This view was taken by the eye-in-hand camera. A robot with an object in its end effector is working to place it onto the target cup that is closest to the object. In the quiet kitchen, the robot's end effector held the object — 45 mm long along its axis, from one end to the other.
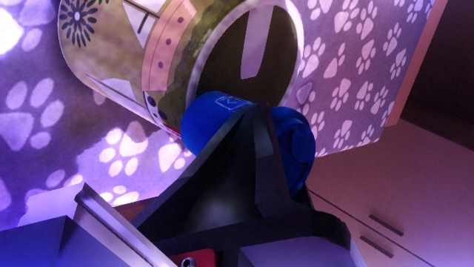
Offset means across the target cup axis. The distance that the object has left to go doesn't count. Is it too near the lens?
Yes
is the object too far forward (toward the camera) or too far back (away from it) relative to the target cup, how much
too far forward, 18.2 mm
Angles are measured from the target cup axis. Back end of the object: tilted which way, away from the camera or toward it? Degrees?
Toward the camera, 8°
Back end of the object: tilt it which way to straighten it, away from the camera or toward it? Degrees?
Away from the camera, 8°
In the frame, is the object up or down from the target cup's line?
It's down from the line in the frame.
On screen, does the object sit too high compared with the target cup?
No
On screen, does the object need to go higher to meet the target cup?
Yes
